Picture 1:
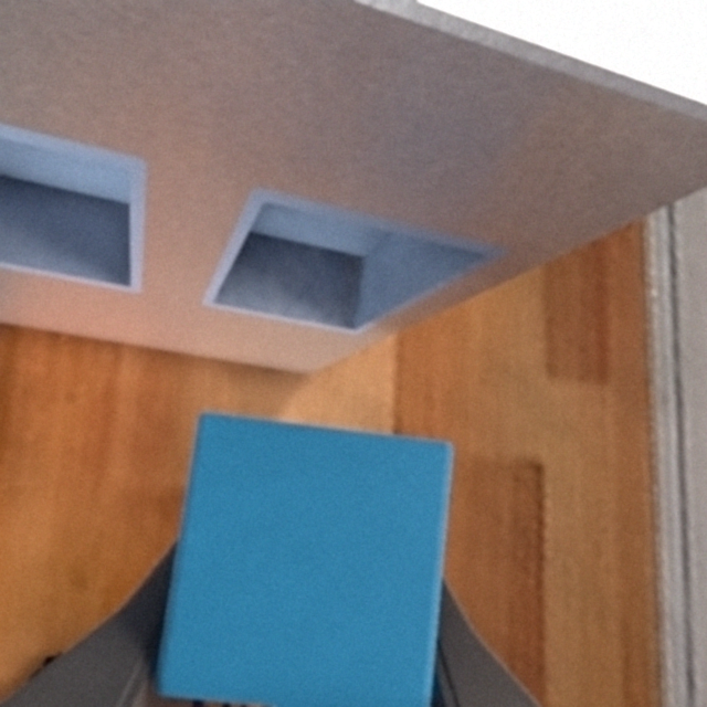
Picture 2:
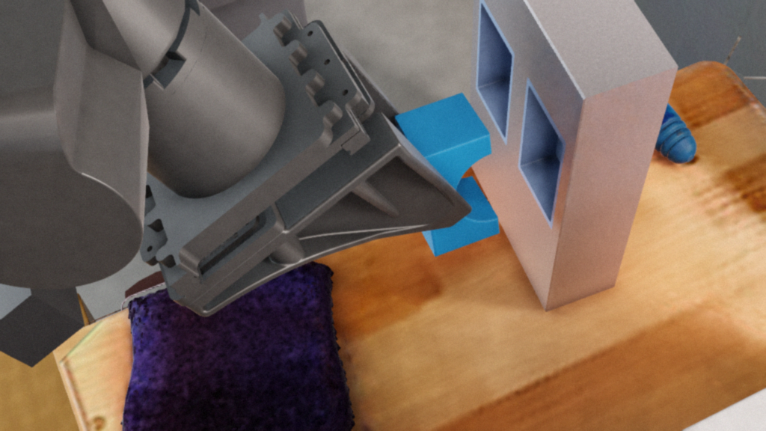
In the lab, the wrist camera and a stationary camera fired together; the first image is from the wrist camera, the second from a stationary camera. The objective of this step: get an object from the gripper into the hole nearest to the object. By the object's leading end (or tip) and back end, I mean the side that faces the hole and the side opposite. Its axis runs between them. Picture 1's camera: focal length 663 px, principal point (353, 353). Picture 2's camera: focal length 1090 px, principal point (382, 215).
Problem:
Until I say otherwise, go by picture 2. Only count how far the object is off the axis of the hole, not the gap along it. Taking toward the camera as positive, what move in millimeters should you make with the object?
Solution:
-10 mm
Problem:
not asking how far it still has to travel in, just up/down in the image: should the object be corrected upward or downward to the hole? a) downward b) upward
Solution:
a
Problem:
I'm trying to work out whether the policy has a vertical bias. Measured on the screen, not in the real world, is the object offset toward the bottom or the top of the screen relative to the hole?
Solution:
Top
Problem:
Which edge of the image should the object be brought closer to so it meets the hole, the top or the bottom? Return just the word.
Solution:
bottom
